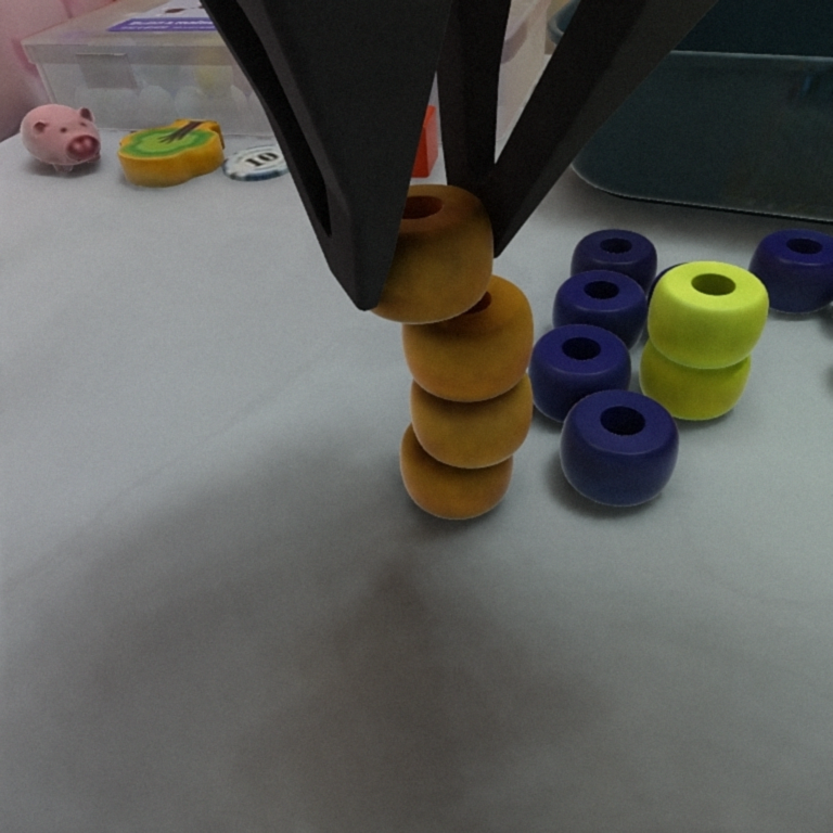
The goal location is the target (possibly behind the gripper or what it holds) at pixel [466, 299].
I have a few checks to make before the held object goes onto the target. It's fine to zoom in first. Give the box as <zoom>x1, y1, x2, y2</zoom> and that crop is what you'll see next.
<zoom>260, 100, 660, 500</zoom>
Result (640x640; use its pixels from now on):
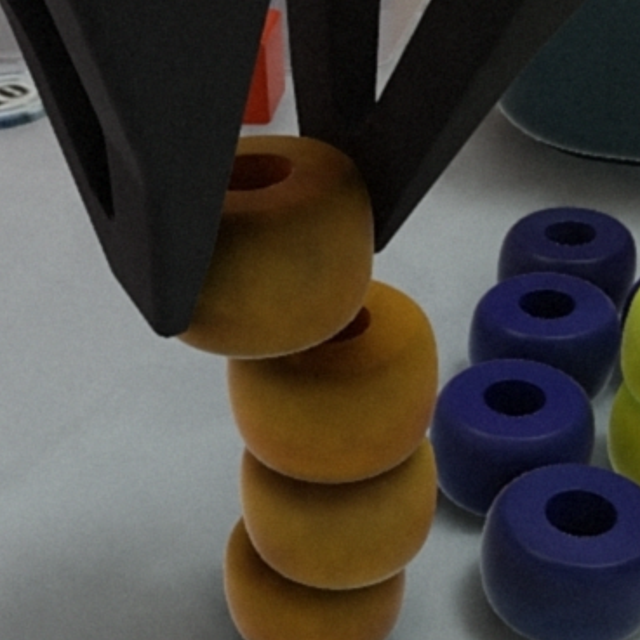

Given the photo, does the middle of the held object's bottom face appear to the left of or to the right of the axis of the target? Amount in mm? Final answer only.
9 mm left

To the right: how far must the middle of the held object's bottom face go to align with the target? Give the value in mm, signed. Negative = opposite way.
+9

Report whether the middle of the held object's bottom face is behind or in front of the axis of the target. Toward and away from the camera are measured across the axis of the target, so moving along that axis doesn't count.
in front

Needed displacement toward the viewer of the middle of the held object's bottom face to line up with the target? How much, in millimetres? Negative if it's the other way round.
-3

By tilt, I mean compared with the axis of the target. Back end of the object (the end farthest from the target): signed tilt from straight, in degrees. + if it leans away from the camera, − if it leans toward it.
3°

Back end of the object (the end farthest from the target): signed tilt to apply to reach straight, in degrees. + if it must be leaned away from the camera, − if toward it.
-3°

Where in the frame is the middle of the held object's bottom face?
(262, 310)

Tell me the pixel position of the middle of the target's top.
(330, 319)

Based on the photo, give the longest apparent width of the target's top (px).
191

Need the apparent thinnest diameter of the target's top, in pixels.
105

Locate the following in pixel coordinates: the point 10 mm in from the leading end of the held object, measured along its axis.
(254, 238)

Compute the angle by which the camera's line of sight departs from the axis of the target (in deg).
57

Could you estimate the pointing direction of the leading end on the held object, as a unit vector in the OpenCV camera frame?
[0.10, 0.77, 0.63]

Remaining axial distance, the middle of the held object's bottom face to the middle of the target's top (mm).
4 mm

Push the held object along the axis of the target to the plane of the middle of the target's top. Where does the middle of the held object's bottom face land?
(264, 335)

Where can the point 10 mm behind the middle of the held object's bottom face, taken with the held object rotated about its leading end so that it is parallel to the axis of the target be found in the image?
(256, 240)
